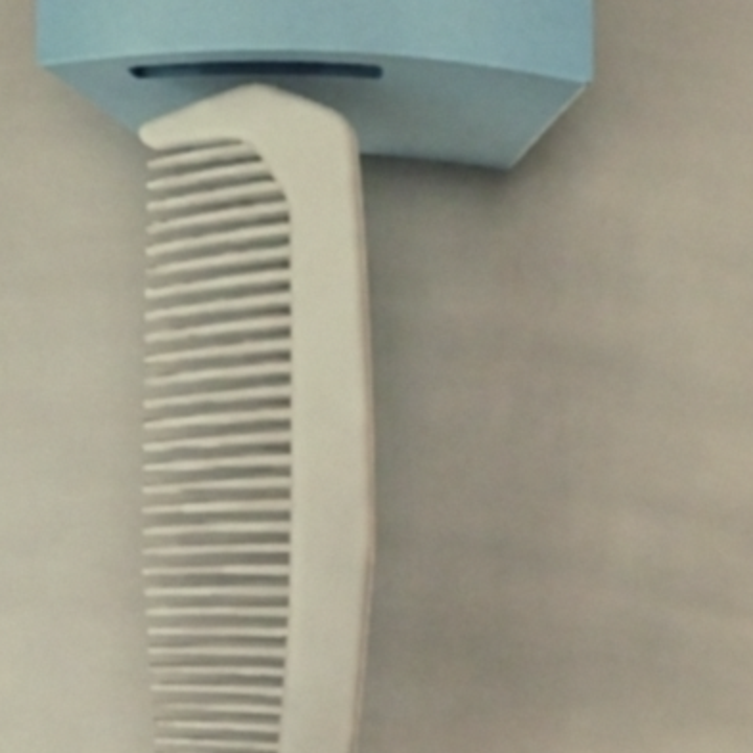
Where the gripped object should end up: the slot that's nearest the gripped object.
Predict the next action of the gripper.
Roll the gripped object 8° clockwise, as seen from its tail end. Then push it straight in.
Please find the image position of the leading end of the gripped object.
(253, 85)
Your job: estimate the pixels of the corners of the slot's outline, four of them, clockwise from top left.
(123, 67), (383, 65), (382, 79), (136, 79)
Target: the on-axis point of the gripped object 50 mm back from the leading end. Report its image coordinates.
(246, 516)
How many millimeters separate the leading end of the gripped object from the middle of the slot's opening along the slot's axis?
2.3 mm
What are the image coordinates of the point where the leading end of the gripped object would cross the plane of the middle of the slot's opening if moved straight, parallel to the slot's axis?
(253, 66)
